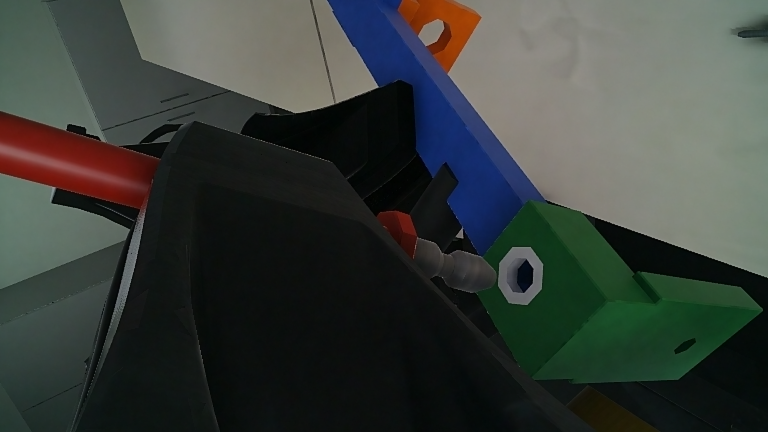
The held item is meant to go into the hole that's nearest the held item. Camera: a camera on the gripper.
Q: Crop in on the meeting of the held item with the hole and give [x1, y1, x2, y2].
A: [360, 150, 640, 430]
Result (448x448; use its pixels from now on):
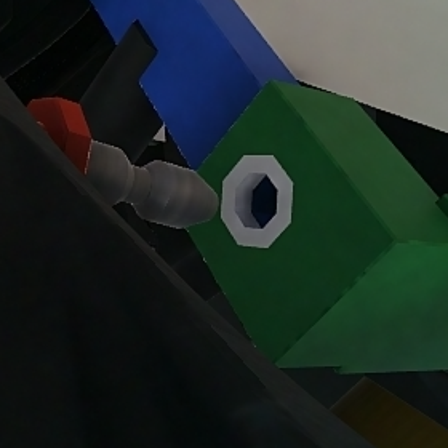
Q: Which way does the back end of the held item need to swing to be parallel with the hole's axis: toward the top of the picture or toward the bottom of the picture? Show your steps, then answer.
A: Leading end at (209,206)
10 mm back along its center line: (131,184)
If it were straight, that would be at (135,197)
The difference has a component of 12.8 px toward the top of the picture
At about 10.47 px/mm, that's 12.8 / 10.47 = 1.2 mm
Its back end leans asin(1.2 / 10) = 7° that way, so its leading end points toward the bottom of the picture
=> down
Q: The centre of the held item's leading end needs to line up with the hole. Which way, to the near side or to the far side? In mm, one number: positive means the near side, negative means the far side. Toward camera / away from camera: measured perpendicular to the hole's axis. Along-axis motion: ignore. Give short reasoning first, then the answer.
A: Leading end at (209,206), hole at (256,200)
Gap along the axis ≈ 17.2 mm
Pushed straight in, it lands at (318,218)
Its miss has a component of 63.3 px to the near side
Scale that way ≈ 6.88 px/mm
Offset = 63.3 / 6.88 = 9.2 mm
=> -9.2
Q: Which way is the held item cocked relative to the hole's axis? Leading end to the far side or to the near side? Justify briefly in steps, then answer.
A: If it were straight, the held item would be seen about 44° from end-on
It's seen about 51° from end-on
Its back end leans 51 - 44 = 7° to the far side, so its leading end points to the near side
=> near side
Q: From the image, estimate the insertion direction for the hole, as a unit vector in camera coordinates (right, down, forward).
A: [0.81, 0.14, 0.57]
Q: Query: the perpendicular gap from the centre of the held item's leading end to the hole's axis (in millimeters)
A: 9.3
